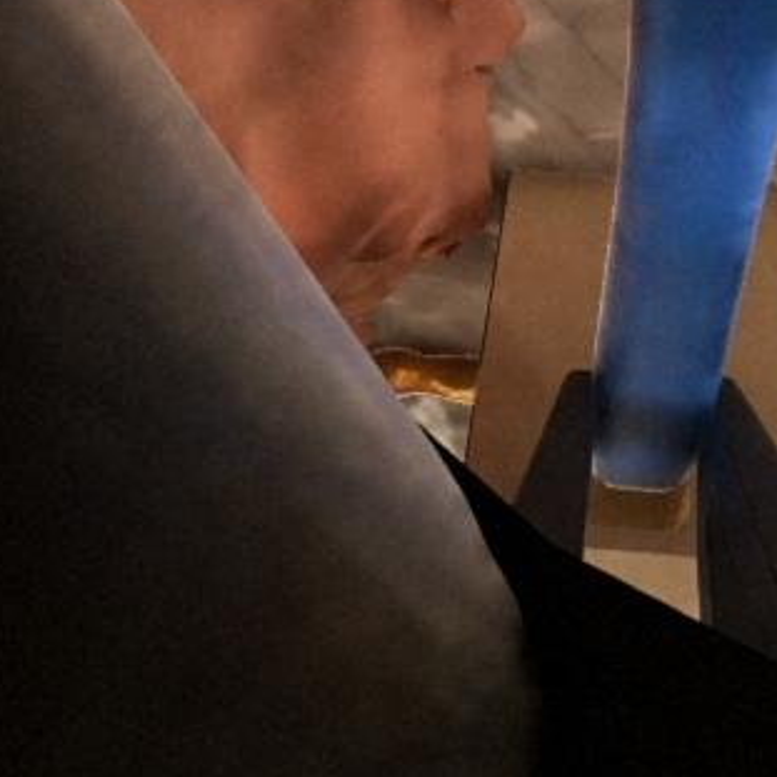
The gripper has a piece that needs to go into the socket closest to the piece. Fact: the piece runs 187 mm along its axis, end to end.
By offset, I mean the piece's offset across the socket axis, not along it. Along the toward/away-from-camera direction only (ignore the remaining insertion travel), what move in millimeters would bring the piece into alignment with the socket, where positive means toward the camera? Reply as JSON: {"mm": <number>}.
{"mm": -1.9}
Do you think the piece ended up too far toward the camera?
Yes
